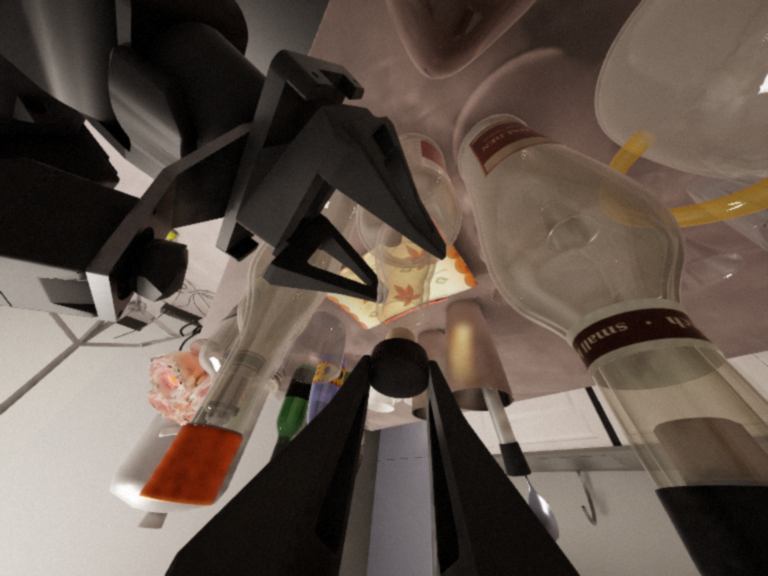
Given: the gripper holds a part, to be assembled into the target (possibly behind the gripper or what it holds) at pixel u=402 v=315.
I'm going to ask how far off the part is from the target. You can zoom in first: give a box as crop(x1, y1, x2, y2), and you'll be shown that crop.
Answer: crop(320, 260, 460, 400)
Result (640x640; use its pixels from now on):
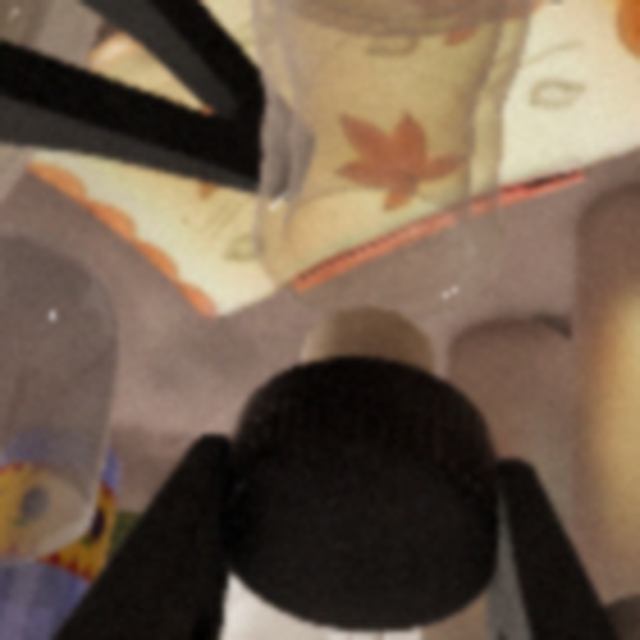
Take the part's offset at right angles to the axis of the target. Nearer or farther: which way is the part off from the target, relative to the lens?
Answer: Farther
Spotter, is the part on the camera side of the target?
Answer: No
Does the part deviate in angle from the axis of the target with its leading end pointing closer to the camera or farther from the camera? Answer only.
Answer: farther
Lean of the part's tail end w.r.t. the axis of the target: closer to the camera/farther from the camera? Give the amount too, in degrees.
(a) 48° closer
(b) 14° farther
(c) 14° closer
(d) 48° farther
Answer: c
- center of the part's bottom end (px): (369, 351)
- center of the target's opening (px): (375, 254)
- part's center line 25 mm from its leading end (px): (357, 530)
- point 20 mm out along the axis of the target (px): (367, 403)
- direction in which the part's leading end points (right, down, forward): [0.11, -0.52, 0.85]
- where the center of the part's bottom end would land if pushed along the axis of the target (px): (372, 288)
